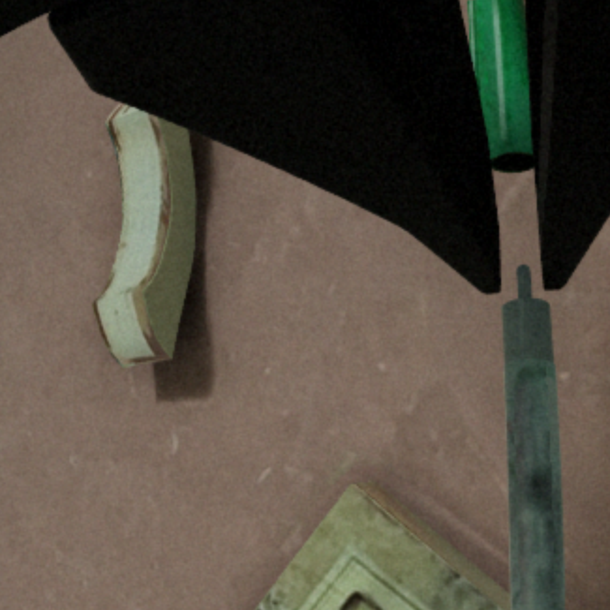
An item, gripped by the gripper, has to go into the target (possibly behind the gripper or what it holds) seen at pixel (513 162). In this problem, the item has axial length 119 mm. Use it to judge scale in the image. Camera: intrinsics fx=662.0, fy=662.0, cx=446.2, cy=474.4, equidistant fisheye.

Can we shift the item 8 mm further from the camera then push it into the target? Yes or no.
No. Tilt the item's rear end 11° further from the camera, pivoting on its leading end. Then make that move, and push it straight in.
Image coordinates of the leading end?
(523, 265)
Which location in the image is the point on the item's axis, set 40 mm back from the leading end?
(535, 531)
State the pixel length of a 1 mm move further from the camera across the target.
2.5
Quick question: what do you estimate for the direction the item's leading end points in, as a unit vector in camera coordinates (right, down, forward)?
[-0.02, -0.99, 0.16]
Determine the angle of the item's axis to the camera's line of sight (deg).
63°
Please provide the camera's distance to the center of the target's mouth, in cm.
11.6 cm
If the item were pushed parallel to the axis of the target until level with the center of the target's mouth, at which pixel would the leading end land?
(513, 142)
